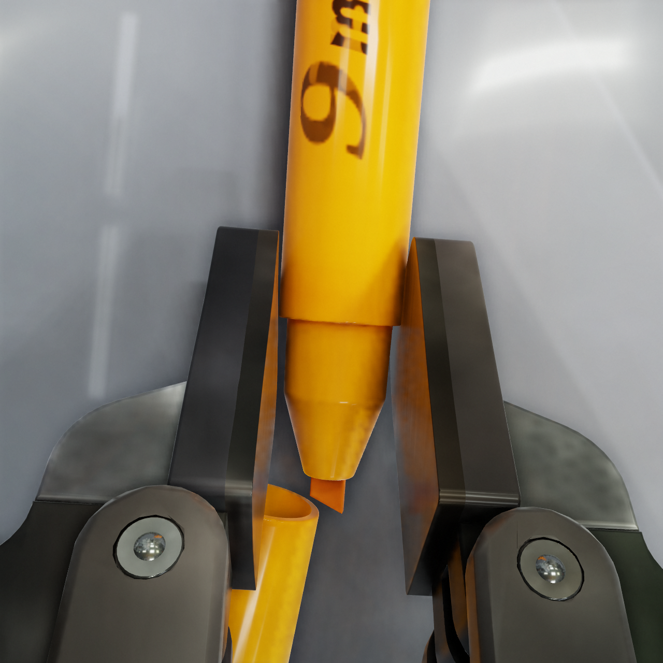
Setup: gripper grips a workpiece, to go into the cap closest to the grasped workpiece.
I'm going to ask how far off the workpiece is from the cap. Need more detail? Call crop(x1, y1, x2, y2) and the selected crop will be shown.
crop(130, 290, 500, 660)
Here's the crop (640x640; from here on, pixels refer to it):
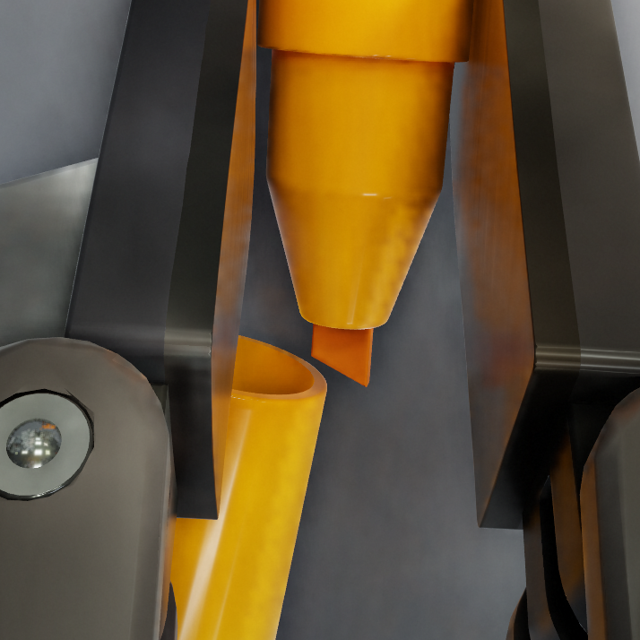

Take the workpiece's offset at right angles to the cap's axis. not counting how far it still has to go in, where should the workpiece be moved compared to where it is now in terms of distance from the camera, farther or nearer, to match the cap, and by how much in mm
farther, 2 mm

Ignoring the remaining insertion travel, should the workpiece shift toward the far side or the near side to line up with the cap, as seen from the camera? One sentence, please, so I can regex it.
It should shift toward the far side.

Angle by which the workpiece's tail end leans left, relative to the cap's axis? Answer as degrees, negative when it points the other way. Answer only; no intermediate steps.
+10

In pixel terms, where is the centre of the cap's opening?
(233, 361)

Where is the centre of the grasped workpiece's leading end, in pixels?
(346, 381)

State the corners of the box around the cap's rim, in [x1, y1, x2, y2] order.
[151, 331, 314, 395]

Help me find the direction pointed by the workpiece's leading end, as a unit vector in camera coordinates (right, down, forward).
[-0.07, 1.00, 0.05]

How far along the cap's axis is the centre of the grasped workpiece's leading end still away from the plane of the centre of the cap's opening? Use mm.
1 mm

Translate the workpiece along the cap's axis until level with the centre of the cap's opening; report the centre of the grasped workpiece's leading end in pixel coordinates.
(342, 399)
